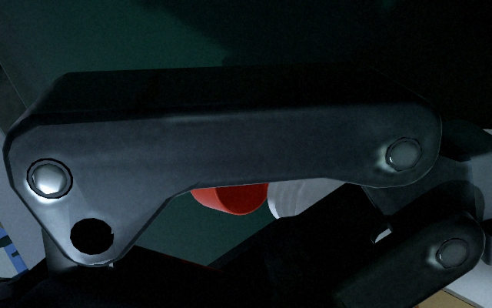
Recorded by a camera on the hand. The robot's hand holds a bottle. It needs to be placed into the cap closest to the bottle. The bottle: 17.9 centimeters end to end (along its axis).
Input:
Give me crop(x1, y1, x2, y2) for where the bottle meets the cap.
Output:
crop(160, 100, 340, 280)
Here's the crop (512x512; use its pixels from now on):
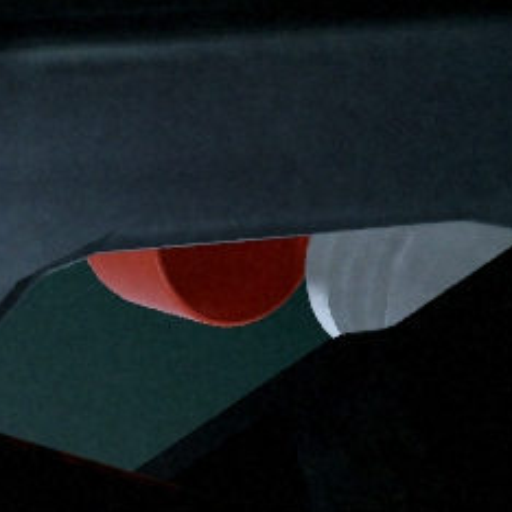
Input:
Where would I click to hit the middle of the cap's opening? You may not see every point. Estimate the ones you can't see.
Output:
(242, 214)
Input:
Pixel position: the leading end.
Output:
(376, 249)
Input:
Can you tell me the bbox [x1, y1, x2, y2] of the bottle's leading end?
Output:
[298, 155, 449, 341]
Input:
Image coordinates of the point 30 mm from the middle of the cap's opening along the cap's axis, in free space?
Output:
(414, 244)
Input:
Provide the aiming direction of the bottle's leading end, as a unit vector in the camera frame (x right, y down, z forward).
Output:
[-0.56, -0.21, 0.80]
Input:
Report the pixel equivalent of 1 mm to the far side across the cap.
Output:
6.0
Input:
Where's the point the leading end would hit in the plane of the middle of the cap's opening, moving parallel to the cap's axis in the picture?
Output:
(294, 233)
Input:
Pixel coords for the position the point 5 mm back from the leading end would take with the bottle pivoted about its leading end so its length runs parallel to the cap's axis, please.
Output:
(406, 254)
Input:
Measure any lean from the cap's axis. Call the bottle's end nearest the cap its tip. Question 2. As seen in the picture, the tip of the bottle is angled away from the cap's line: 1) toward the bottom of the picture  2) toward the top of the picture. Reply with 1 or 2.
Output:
2
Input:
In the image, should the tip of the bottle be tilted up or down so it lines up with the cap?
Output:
down
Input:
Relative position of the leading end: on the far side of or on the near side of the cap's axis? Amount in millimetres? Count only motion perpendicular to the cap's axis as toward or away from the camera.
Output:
Far side, 9.3 mm
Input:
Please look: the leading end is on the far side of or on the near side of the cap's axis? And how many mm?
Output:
Far side, 9.3 mm
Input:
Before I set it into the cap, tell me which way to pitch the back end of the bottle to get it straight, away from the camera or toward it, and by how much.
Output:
Away from the camera by 4°
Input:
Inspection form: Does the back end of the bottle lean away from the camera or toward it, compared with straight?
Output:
The back end leans 4° toward the camera.
